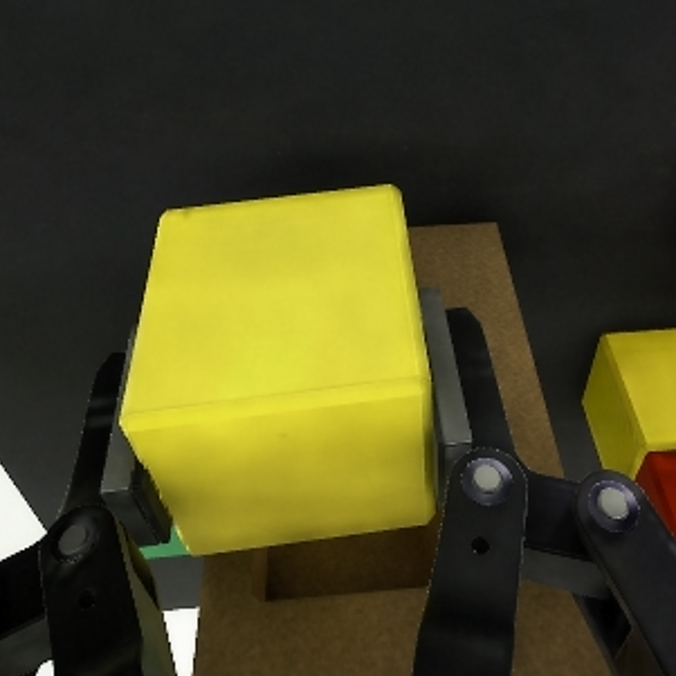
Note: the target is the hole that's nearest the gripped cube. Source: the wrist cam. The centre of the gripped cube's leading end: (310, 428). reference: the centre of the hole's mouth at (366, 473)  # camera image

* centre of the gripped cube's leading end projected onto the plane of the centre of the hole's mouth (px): (316, 479)
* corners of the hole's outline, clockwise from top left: (263, 386), (457, 373), (493, 581), (250, 603)
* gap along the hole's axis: 0.023 m
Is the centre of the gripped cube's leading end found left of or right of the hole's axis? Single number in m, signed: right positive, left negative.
-0.012
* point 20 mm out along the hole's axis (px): (365, 430)
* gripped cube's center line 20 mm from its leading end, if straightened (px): (304, 376)
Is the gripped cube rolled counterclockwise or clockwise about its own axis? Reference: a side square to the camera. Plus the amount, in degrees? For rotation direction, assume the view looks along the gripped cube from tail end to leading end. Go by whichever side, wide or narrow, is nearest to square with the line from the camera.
clockwise, 12°
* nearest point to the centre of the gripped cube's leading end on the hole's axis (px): (365, 422)
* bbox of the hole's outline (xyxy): [250, 373, 493, 603]
